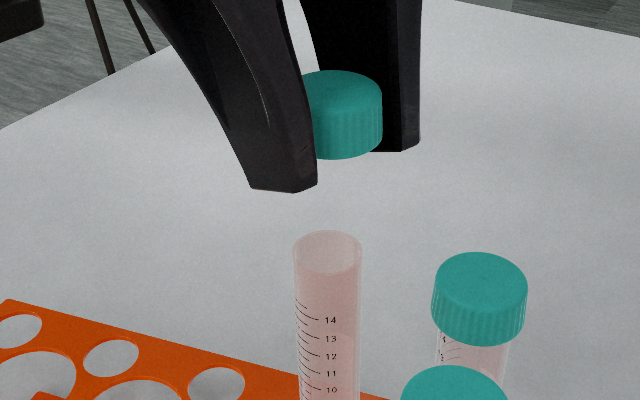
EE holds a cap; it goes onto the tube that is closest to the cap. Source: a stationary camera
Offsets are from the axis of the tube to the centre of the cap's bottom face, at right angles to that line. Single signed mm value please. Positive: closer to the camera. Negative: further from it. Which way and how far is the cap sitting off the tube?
-1.3

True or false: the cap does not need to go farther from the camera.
True

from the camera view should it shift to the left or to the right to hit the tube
to the left
